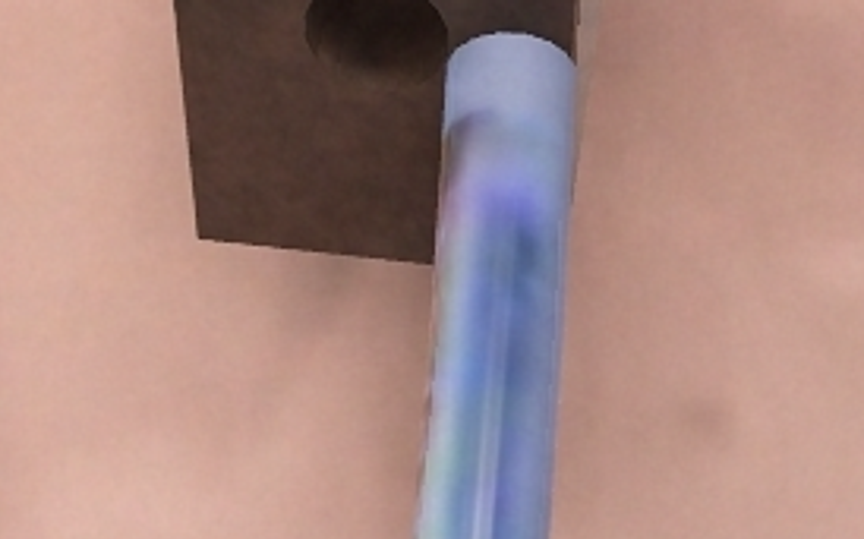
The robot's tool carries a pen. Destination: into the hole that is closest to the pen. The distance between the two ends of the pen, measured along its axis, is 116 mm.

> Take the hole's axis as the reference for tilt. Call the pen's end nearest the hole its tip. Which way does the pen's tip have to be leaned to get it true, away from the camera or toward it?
Away
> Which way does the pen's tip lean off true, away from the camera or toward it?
Toward
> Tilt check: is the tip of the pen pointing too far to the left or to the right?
left
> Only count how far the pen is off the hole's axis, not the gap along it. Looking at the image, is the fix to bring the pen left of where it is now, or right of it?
The fix is to bring it left.
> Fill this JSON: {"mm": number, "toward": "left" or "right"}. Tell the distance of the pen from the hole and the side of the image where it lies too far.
{"mm": 8.1, "toward": "right"}
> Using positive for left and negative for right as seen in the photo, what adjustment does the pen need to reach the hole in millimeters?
+8.1 mm
